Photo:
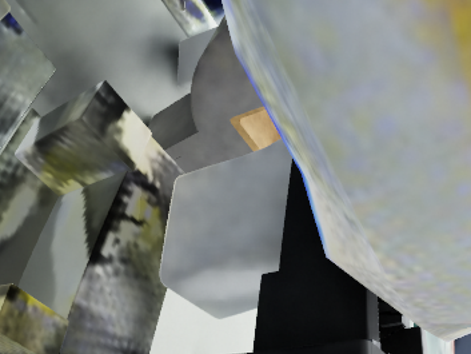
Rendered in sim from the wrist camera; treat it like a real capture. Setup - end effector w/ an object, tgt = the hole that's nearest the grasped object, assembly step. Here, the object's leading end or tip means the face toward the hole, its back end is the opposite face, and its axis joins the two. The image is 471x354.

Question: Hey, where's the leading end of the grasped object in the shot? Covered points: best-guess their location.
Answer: (278, 172)
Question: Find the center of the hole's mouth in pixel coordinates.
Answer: (328, 127)
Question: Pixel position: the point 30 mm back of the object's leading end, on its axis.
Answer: (276, 250)
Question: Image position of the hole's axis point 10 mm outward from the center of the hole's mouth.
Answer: (325, 145)
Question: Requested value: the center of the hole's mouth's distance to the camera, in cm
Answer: 18.4 cm
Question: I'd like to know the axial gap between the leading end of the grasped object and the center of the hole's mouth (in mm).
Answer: 31 mm
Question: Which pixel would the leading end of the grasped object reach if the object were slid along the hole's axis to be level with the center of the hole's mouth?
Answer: (293, 112)
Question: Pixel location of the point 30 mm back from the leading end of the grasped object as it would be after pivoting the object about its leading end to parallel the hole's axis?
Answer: (260, 248)
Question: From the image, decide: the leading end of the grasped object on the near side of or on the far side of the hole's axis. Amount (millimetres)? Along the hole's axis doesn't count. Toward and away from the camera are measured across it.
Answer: Near side, 4 mm
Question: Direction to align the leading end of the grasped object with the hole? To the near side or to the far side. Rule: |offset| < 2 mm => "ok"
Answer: Far side
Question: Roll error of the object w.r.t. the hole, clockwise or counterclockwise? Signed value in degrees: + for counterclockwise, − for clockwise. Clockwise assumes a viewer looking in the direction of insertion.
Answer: -3
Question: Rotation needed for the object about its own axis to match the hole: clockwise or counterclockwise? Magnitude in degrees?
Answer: Counterclockwise, 3°
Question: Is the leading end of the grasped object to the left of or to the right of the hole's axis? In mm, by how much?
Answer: Left, 14 mm
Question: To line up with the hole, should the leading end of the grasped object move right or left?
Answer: Right
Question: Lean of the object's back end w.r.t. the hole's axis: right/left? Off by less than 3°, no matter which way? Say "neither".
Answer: Right
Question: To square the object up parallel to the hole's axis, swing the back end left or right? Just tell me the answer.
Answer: Left
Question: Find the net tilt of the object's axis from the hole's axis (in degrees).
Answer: 9°
